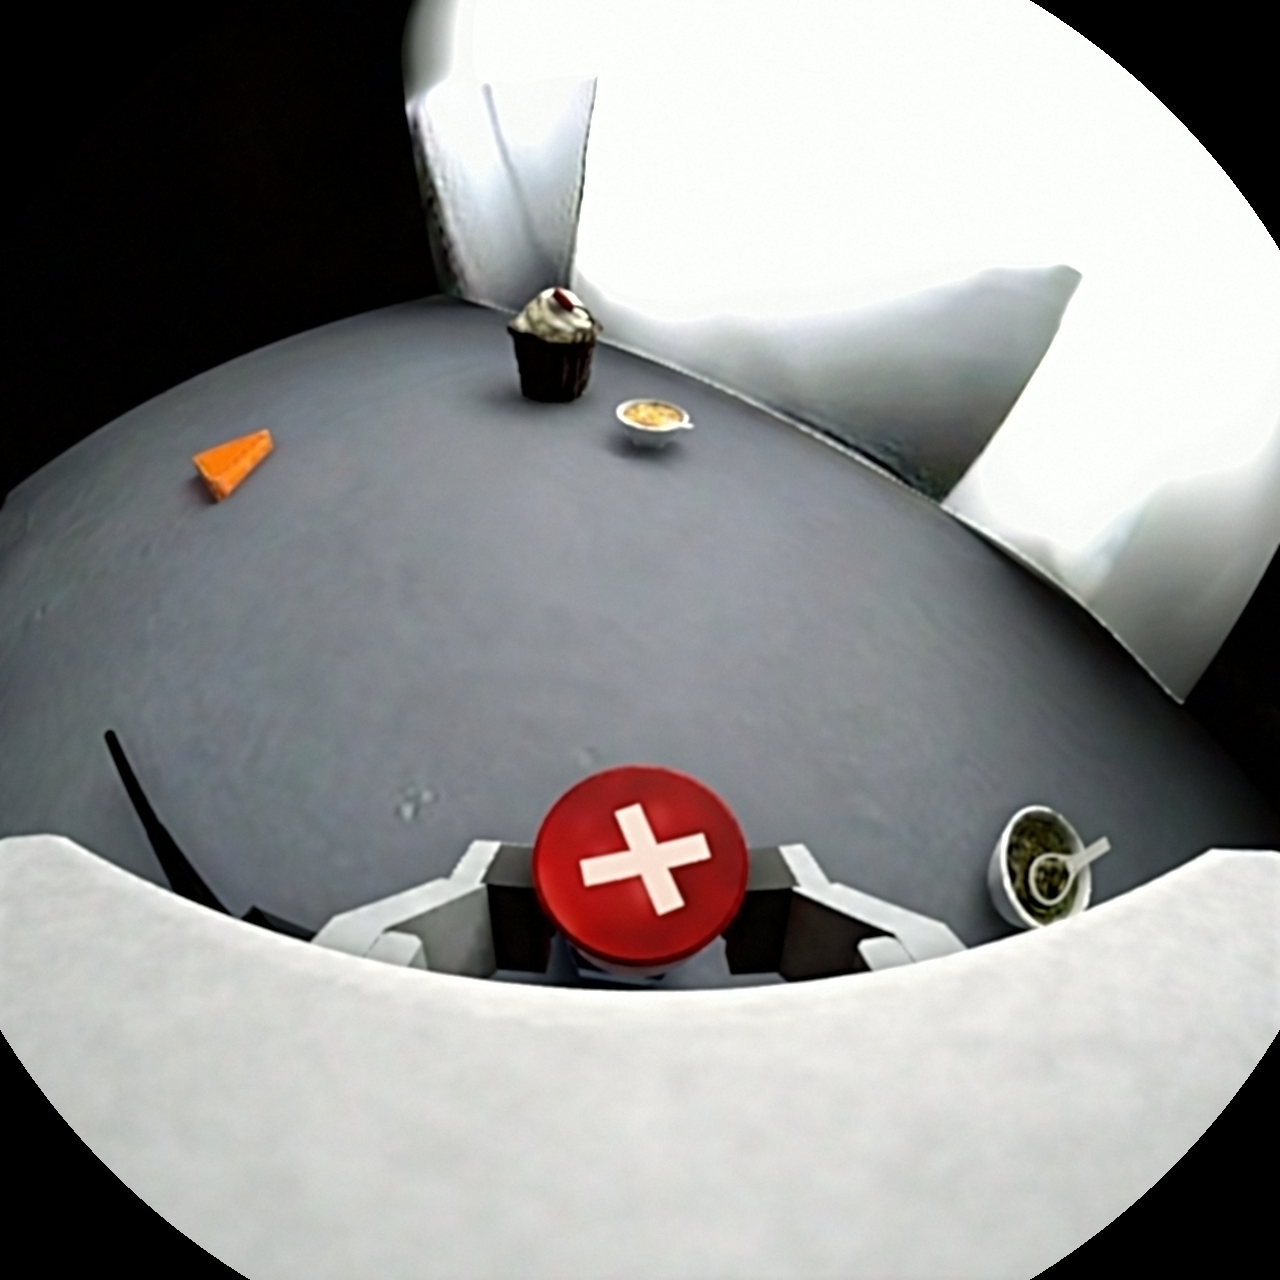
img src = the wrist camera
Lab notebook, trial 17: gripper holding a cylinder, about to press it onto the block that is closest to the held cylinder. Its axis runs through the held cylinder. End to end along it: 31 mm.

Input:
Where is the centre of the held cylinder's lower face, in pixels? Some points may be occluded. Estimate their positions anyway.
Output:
[638, 901]

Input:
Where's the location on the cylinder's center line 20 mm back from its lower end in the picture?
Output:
[639, 876]

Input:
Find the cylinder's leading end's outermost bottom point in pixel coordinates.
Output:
[638, 977]

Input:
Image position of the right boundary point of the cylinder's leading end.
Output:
[717, 899]

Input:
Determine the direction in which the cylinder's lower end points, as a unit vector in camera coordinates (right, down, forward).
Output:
[-0.02, 0.65, 0.76]

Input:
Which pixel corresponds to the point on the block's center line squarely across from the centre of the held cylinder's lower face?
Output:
[632, 902]

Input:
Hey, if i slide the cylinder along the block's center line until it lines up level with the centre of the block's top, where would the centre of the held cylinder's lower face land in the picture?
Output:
[635, 906]

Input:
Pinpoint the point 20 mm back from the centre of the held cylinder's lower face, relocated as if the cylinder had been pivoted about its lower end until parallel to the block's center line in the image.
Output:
[649, 877]

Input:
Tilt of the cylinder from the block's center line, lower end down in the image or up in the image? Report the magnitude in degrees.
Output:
0 degrees

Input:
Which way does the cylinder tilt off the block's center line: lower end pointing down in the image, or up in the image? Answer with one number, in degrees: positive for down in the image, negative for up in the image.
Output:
0

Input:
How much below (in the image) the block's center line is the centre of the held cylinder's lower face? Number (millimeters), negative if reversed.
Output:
-0.2

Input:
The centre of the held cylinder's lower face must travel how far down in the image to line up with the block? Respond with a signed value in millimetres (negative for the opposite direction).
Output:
0.2

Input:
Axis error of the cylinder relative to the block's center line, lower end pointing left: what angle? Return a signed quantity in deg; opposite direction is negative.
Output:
-5

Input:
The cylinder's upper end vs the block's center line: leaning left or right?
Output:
left
